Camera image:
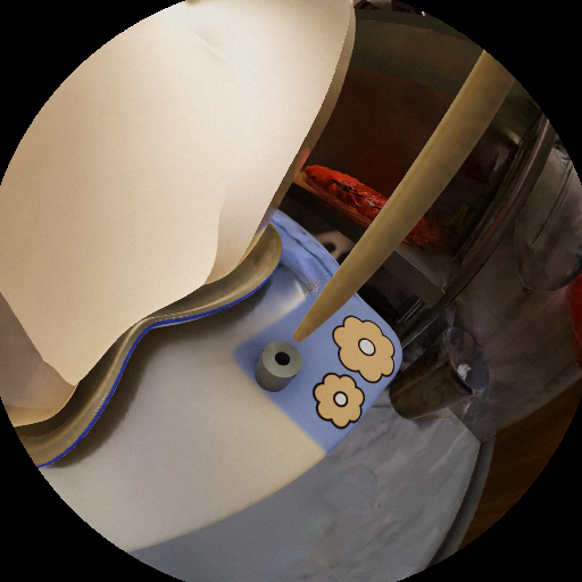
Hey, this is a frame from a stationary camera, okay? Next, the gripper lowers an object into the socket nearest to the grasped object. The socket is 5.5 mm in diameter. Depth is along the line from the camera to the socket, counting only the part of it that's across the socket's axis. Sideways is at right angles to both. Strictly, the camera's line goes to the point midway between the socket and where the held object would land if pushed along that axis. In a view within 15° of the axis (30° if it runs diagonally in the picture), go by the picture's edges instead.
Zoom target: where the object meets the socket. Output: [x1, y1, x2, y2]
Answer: [230, 260, 360, 390]
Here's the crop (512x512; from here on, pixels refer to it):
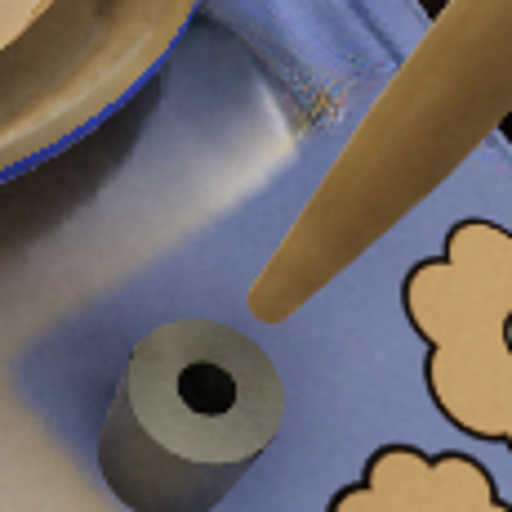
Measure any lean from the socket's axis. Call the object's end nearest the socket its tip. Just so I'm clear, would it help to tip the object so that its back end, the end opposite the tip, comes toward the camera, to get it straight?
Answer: No
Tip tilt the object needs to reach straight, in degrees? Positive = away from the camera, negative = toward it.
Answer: -4°
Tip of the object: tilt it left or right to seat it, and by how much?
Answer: Right by 6°
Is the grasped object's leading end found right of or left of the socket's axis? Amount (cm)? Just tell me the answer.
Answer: 0.1 cm right
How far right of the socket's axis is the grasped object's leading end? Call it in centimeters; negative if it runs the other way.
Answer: 0.1
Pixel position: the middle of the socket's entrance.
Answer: [207, 388]
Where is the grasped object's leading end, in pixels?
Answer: [265, 306]
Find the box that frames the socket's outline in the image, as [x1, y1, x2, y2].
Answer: [177, 361, 236, 416]
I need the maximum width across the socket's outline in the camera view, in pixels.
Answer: 62
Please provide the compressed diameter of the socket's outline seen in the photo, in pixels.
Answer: 52
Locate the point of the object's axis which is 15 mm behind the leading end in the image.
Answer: [356, 203]
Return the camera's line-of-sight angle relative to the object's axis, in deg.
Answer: 35
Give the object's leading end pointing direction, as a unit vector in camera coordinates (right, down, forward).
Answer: [-0.36, 0.59, 0.72]
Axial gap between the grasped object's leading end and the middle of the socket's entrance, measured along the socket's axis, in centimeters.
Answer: 1.5 cm
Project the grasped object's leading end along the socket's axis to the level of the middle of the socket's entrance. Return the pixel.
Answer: [213, 392]
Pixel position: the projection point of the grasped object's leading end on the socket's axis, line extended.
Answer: [257, 301]
